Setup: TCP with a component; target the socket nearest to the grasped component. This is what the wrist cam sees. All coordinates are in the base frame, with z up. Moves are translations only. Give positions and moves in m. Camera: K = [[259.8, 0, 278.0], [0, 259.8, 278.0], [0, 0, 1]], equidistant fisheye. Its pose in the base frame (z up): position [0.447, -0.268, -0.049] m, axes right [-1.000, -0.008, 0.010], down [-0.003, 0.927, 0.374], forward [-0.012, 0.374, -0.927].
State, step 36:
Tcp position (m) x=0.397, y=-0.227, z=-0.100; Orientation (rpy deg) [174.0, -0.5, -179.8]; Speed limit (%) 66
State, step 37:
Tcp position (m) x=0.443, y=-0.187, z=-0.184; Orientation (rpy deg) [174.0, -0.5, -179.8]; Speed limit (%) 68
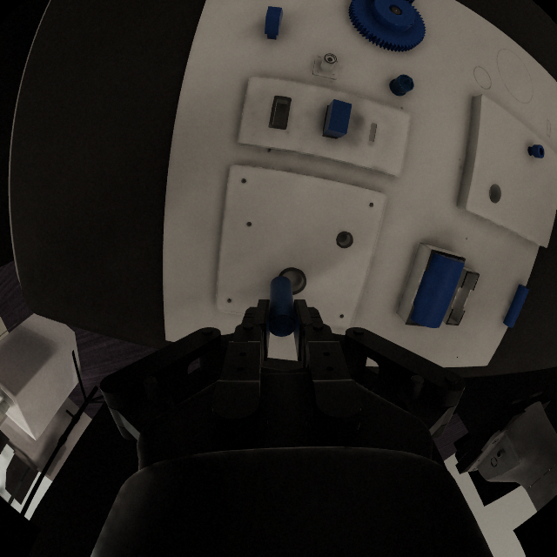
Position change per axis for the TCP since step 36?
x=0.046, y=0.040, z=-0.084

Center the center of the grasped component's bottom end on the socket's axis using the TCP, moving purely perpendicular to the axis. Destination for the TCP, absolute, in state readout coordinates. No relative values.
x=0.435, y=-0.189, z=-0.184
